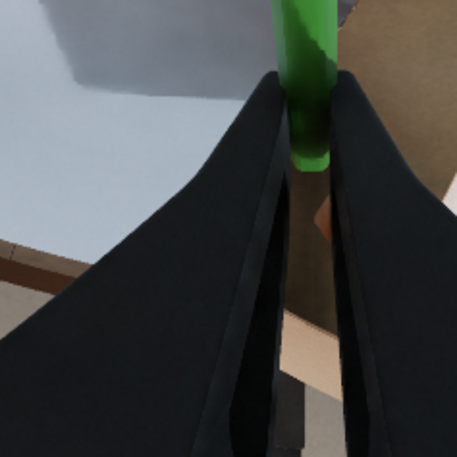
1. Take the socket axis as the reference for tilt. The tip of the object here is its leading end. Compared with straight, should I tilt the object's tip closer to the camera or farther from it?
Closer to the camera.
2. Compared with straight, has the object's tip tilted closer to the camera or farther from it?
Farther from the camera.
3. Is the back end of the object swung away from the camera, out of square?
No
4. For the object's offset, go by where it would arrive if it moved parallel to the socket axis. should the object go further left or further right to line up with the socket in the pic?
further right
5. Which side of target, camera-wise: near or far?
Far.
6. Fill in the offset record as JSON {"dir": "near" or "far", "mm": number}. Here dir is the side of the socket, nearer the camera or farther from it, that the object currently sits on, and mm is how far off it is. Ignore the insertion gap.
{"dir": "far", "mm": 8.2}
